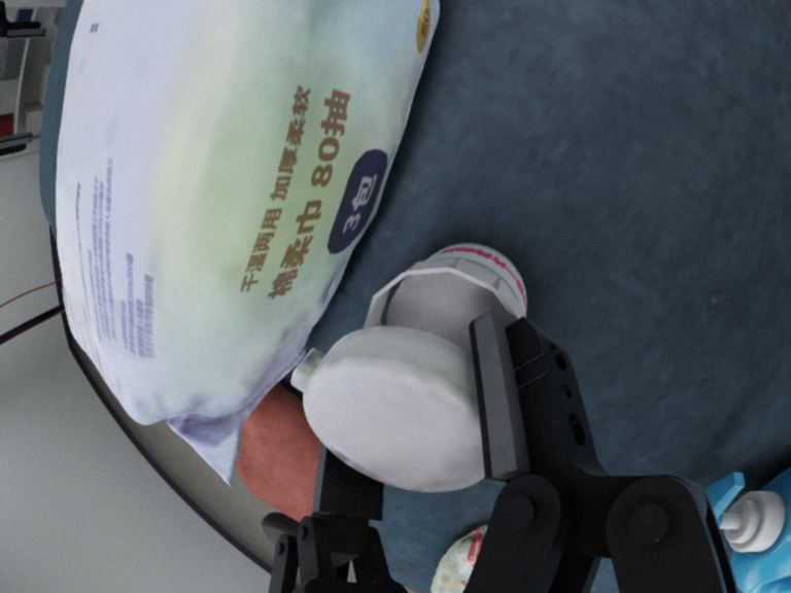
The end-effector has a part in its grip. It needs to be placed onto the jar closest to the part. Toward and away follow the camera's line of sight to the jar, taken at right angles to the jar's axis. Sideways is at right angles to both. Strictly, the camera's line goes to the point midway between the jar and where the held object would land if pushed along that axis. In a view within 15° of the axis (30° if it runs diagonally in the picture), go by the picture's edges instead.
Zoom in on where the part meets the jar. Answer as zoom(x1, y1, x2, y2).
zoom(150, 160, 520, 530)
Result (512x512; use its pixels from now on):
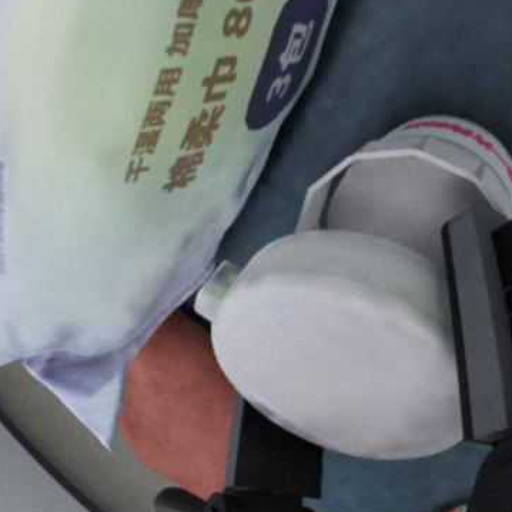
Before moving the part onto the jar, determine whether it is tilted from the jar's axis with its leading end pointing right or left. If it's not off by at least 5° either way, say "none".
Left
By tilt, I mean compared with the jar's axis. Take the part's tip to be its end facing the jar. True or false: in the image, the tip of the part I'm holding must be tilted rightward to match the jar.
True
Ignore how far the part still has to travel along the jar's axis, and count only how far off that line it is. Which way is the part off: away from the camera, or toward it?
away
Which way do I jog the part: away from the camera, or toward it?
toward
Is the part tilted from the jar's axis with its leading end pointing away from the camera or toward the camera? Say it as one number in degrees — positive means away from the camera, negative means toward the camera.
-8
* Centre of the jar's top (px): (401,263)
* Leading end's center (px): (359,336)
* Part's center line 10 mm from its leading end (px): (343,374)
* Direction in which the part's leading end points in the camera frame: [0.32, -0.50, 0.80]
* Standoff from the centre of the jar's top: 15 mm
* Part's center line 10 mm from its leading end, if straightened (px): (340,367)
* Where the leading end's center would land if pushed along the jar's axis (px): (382,297)
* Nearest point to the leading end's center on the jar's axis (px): (379,301)
